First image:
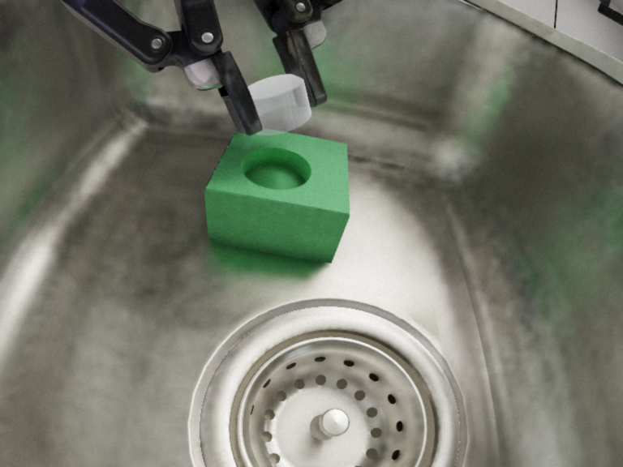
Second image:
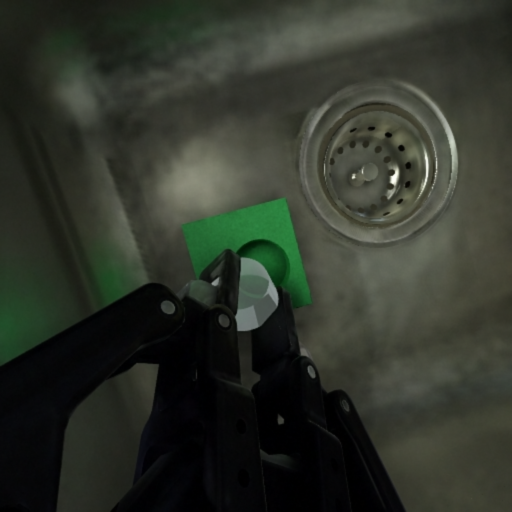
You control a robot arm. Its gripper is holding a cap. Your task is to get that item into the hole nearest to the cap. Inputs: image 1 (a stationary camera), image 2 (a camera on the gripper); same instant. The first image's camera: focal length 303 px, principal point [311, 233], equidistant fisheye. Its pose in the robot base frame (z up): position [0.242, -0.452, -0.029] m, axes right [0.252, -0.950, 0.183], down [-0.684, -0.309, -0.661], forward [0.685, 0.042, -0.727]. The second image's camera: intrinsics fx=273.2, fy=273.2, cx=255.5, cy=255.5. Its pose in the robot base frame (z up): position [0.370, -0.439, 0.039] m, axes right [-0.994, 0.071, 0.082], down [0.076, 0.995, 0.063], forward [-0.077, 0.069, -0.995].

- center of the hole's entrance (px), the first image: [276, 166]
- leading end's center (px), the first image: [280, 119]
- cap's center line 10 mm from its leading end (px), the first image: [275, 100]
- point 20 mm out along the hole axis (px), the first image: [281, 130]
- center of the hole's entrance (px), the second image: [260, 269]
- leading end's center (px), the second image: [240, 284]
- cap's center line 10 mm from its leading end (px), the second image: [243, 295]
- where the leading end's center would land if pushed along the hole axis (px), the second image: [239, 279]
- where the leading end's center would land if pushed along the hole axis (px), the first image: [276, 151]
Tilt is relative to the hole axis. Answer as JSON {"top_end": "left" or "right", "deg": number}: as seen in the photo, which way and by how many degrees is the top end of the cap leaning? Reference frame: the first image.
{"top_end": "left", "deg": 22}
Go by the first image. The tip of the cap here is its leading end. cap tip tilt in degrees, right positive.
22
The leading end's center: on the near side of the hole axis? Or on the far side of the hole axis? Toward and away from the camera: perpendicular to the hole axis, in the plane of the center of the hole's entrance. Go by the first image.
far side
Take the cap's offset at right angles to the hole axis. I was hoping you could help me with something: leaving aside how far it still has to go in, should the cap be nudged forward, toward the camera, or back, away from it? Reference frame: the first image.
forward
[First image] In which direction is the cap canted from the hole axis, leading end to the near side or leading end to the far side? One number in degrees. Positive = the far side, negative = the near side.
0
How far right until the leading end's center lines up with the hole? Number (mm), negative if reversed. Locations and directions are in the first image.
1
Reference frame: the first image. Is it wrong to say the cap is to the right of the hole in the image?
Yes
